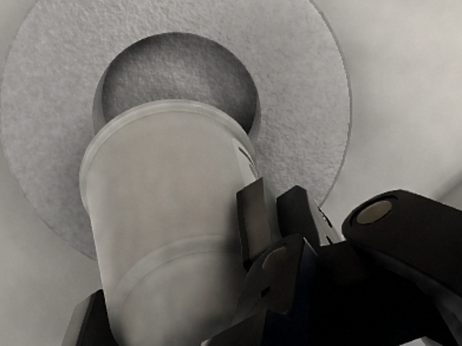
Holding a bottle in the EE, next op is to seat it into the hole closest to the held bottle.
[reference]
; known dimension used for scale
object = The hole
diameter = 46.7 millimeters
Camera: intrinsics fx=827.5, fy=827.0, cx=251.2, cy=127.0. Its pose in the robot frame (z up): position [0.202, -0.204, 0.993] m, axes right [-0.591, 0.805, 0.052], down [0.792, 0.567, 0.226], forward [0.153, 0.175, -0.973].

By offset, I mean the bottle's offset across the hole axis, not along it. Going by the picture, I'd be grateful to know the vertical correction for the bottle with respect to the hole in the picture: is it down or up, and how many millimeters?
Up, 11 mm
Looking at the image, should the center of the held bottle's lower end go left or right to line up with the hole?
Right
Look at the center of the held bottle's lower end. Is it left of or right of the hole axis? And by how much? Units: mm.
Left, 1 mm
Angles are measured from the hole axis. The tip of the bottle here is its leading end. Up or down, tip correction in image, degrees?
Down 17.2°
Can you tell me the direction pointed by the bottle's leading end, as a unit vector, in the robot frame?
[-0.15, -0.30, -0.94]
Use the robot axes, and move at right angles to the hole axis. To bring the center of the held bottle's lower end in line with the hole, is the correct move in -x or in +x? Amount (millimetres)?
-x, 10 mm
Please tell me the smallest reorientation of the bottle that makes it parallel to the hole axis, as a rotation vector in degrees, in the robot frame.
[17, -9, 0]
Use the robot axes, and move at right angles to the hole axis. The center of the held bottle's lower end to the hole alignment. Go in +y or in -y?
-y
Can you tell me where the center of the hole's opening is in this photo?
(177, 116)
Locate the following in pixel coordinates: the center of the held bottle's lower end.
(169, 175)
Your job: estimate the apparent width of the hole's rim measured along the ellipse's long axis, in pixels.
169 px
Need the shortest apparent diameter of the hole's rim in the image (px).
163 px
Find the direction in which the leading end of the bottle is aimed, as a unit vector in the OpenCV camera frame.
[-0.20, -0.50, 0.84]
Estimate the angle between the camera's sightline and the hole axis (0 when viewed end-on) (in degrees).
12.5°
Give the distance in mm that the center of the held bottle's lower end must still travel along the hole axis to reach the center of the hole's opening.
Can't tell exactly from nearly end-on: roughly 19 to 43 mm. A side view would settle it.
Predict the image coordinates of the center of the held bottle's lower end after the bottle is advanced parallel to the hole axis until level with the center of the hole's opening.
(172, 153)
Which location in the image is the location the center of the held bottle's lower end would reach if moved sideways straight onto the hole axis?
(174, 134)
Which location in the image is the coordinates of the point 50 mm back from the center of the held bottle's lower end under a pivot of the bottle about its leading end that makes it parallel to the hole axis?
(158, 248)
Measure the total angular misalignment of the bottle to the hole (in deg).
19.4°
